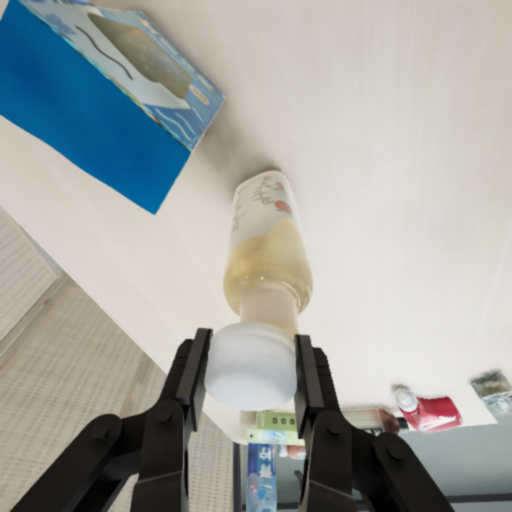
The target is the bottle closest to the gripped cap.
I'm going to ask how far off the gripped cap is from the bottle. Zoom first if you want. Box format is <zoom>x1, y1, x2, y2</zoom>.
<zoom>130, 240, 350, 460</zoom>
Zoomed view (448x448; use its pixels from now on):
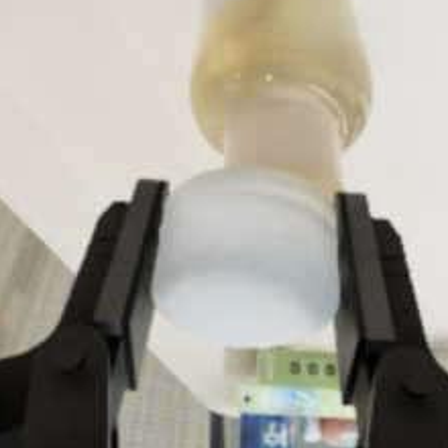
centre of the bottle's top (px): [282, 203]
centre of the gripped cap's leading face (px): [249, 220]
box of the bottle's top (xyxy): [220, 162, 346, 238]
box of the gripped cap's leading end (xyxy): [162, 165, 336, 265]
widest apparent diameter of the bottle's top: 127 px
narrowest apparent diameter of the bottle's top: 76 px
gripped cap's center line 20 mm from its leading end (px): [244, 306]
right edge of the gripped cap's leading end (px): [336, 222]
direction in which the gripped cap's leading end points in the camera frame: [0.03, -0.62, 0.78]
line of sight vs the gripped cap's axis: 57.4°
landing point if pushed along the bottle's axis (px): [251, 164]
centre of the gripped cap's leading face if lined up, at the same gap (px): [284, 258]
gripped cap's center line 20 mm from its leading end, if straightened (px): [246, 305]
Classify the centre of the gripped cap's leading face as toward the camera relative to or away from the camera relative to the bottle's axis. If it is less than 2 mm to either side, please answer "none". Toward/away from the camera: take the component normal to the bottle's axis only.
toward
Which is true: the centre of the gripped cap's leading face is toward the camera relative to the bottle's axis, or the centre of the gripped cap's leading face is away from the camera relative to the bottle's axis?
toward
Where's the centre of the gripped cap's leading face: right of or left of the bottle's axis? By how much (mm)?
left, 8.6 mm
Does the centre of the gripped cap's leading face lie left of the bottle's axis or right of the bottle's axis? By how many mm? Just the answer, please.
left, 8.6 mm
